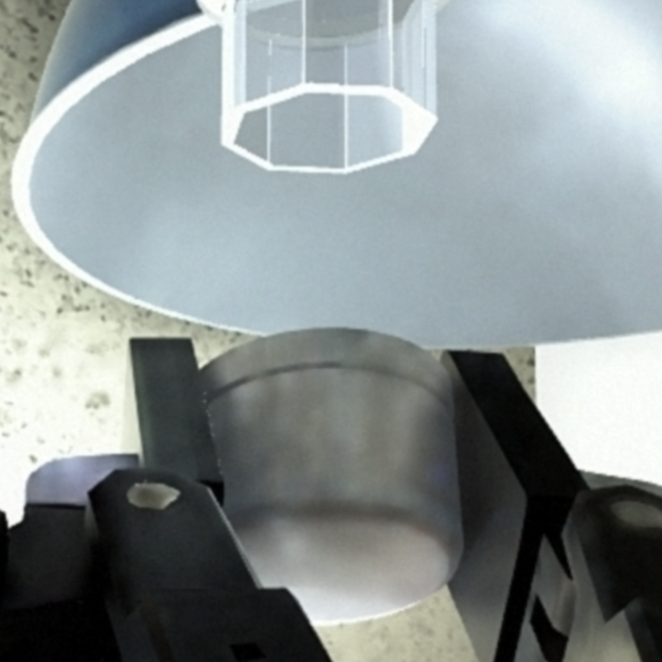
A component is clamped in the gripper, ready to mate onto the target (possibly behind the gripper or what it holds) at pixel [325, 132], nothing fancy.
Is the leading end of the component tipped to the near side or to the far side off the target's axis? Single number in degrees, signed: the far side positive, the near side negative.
19

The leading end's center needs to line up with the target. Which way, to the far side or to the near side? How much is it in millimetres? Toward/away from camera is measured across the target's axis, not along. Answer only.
Far side, 4 mm

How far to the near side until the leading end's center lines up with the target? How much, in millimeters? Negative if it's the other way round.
-4

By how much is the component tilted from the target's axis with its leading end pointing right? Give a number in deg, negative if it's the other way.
-4

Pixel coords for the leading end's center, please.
(312, 404)

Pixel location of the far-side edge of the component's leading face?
(315, 472)

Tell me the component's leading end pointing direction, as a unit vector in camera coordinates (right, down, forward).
[0.03, -0.87, 0.50]

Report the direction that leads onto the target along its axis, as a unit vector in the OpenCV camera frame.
[0.04, -0.98, 0.18]

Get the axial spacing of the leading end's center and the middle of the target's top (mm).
36 mm

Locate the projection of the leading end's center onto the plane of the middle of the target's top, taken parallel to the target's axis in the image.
(314, 119)
